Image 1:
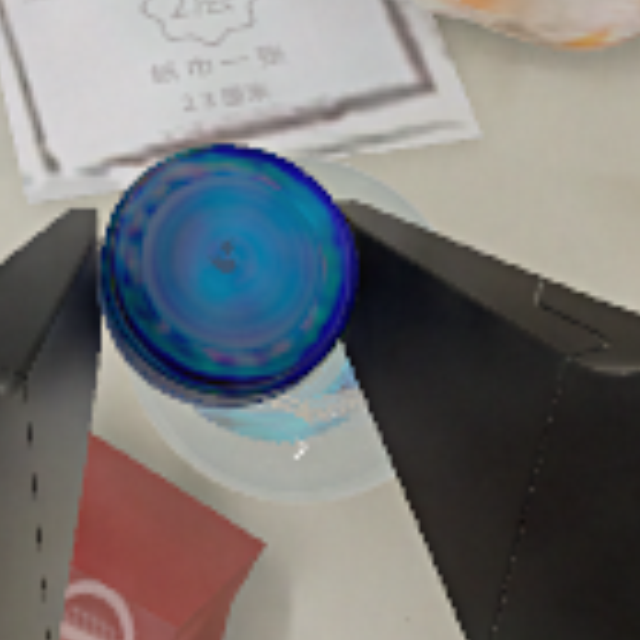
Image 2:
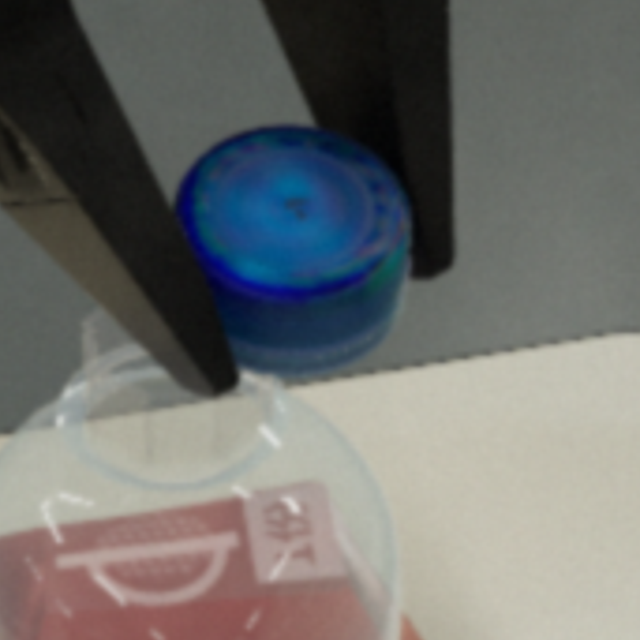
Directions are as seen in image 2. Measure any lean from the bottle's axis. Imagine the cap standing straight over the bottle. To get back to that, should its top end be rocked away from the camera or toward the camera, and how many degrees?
Away from the camera, 14 degrees.
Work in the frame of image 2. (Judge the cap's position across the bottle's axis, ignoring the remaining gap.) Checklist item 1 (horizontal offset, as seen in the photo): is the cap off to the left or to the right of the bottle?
Right
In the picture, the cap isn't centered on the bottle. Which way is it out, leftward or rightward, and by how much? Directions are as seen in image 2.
Rightward, 15 mm
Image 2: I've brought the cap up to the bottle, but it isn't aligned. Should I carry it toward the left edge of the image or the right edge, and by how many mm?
The left edge, 15 mm
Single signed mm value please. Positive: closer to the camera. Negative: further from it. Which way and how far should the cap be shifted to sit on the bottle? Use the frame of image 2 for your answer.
4
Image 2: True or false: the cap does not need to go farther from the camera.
True
